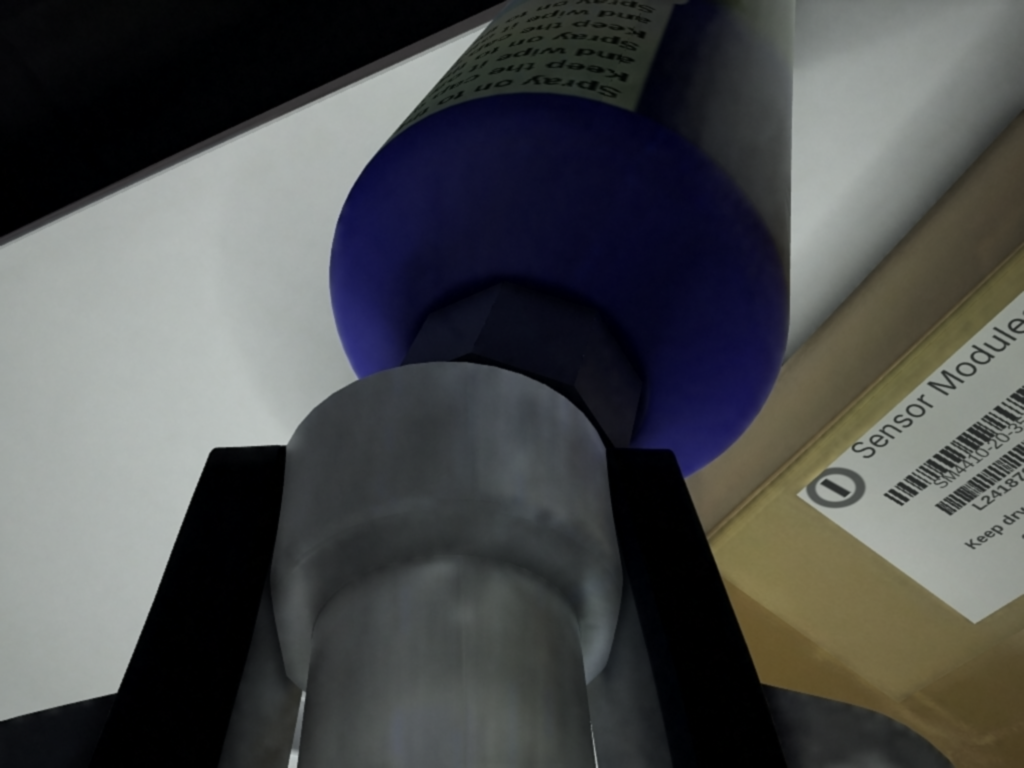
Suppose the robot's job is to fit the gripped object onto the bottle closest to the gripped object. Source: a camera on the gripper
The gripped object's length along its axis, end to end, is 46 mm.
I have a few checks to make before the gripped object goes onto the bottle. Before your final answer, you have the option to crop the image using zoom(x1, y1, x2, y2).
zoom(130, 158, 740, 768)
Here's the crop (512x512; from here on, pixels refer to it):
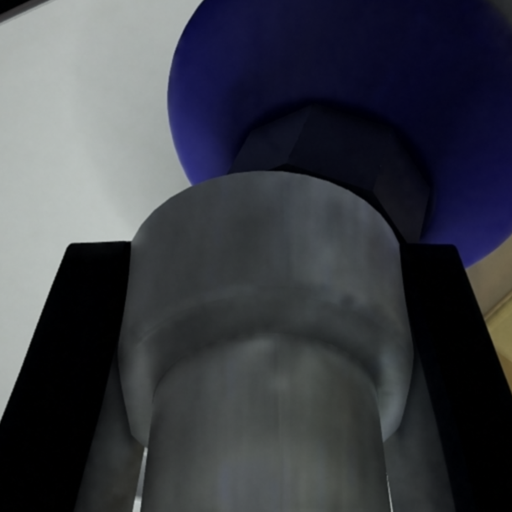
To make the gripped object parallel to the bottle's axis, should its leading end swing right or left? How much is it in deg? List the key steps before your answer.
Leading end at (266, 278)
20 mm back along its center line: (266, 446)
If it were straight, that would be at (198, 439)
The difference has a component of 65.7 px right
At about 11.77 px/mm, that's 65.7 / 11.77 = 5.6 mm
Its tail end leans asin(5.6 / 20) = 16° that way, so its leading end points left
=> 16° right
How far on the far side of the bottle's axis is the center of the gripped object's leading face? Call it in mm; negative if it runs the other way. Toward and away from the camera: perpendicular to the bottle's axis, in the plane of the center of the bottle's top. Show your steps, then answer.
Leading end at (266, 278), bottle at (307, 253)
Gap along the axis ≈ 4.5 mm
Pushed straight on, it lands at (277, 250)
Its miss has a component of 8.3 px farther from the camera
Scale that way ≈ 6.54 px/mm
Offset = 8.3 / 6.54 = 1.3 mm
=> 1.3
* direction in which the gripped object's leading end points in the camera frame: [-0.06, -0.62, 0.78]
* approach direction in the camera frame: [0.23, -0.60, 0.77]
